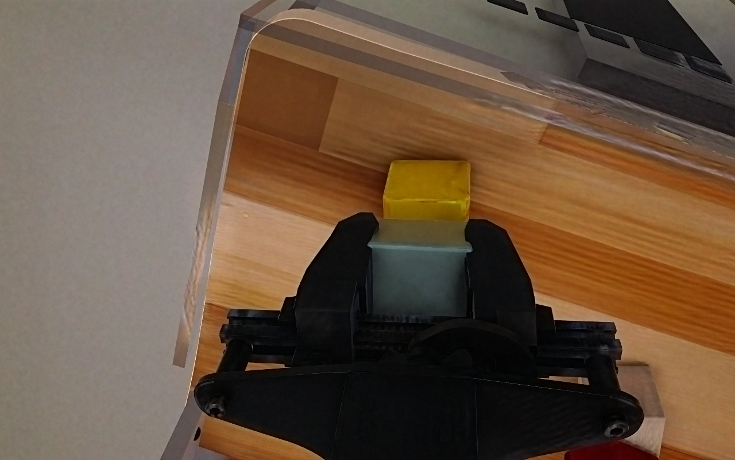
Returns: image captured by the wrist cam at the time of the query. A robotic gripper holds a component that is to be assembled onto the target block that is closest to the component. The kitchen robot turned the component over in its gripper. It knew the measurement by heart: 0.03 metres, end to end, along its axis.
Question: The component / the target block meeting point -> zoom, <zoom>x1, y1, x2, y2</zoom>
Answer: <zoom>300, 140, 570, 410</zoom>
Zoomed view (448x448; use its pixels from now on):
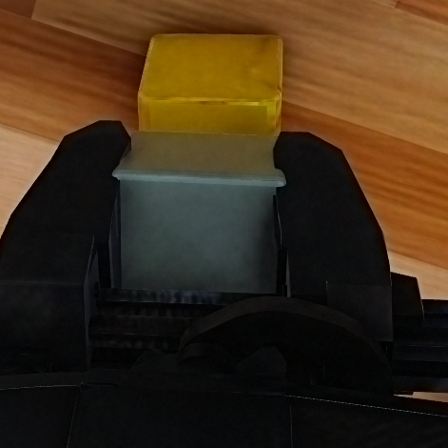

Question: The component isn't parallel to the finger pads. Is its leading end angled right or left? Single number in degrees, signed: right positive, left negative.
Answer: 1

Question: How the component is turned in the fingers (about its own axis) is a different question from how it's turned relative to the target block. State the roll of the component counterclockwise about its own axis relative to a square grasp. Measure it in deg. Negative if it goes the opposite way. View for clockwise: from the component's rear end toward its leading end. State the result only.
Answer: -1

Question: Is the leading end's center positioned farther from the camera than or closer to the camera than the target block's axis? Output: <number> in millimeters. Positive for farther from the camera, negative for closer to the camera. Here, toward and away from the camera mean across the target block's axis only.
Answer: 0.1

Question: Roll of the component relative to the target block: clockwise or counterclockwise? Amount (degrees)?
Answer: clockwise, 1°

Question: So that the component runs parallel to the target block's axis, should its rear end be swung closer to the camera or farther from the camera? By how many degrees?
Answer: farther, 18°

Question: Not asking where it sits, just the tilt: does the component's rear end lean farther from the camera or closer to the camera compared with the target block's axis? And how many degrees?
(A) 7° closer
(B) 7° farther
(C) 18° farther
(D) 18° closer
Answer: D
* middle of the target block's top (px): (208, 161)
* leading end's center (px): (204, 204)
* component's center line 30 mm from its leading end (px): (194, 258)
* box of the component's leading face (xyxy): [129, 128, 284, 278]
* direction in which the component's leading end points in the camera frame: [0.14, -0.26, 0.96]
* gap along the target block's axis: 14.8 mm
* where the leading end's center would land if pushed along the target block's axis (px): (209, 161)
